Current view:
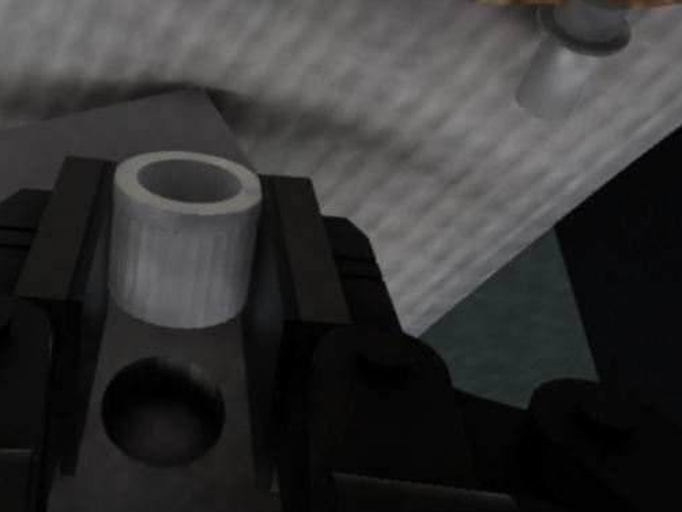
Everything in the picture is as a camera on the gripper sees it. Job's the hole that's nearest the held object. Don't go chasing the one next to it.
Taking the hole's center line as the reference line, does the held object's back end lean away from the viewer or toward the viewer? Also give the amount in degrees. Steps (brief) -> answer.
Leading end at (177, 292)
10 mm back along its center line: (184, 226)
If it were straight, that would be at (182, 244)
The difference has a component of 22.4 px away from the viewer
At about 5.94 px/mm, that's 22.4 / 5.94 = 3.8 mm
Its back end leans asin(3.8 / 10) = 22° that way, so its leading end points toward the viewer
So: 22 deg away

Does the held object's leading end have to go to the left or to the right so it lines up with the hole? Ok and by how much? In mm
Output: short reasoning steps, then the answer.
Leading end at (177, 292), hole at (163, 409)
Gap along the axis ≈ 31.2 mm
Pushed straight in, it lands at (164, 409)
Its miss has a component of 0.5 px to the right
Scale that way ≈ 6.25 px/mm
Offset = 0.5 / 6.25 = 0.1 mm
So: 0.1 mm left
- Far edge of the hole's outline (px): (169, 356)
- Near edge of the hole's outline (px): (157, 466)
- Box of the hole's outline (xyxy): [101, 356, 225, 466]
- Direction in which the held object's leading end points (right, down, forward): [-0.11, 0.89, 0.44]
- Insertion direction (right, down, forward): [-0.10, 0.66, 0.74]
